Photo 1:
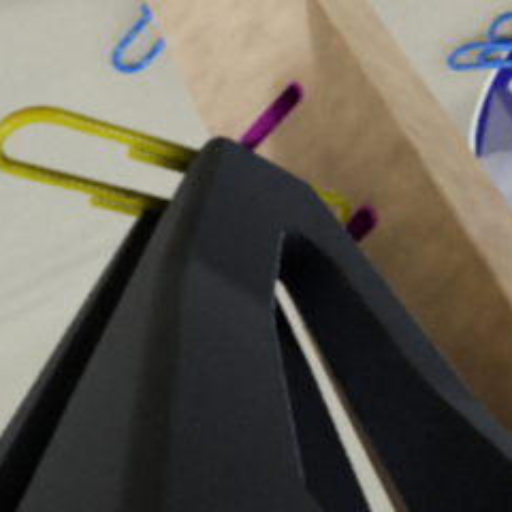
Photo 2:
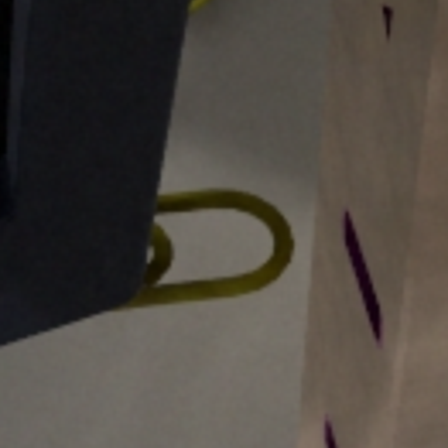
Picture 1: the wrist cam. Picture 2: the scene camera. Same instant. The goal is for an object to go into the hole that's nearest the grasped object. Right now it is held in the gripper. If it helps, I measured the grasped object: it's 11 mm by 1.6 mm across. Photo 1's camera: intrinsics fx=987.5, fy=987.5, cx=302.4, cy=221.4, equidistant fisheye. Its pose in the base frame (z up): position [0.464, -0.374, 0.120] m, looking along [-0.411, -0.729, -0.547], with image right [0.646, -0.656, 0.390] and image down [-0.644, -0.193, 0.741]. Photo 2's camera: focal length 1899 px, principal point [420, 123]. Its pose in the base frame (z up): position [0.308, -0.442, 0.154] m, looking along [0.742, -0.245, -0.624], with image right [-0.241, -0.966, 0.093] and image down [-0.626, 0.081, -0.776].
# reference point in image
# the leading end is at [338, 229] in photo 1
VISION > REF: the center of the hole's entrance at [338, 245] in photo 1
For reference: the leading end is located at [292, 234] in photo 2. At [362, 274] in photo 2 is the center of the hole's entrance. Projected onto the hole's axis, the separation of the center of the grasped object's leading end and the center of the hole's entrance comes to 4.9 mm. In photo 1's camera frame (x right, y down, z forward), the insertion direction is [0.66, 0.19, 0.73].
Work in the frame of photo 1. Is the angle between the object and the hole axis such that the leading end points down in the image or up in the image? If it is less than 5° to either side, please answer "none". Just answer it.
none
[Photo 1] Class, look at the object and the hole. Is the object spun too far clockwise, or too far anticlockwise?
clockwise
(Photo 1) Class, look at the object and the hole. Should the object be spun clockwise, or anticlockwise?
anticlockwise
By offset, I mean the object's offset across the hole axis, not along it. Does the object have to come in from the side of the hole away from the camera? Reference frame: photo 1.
No
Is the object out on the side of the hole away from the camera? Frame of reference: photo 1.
No
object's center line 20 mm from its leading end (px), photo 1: [223, 199]
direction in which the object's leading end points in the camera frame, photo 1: [0.67, 0.18, 0.72]
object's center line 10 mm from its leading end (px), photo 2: [164, 248]
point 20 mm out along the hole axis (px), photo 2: [102, 301]
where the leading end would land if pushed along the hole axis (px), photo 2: [353, 228]
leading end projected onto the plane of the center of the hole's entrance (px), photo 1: [361, 236]
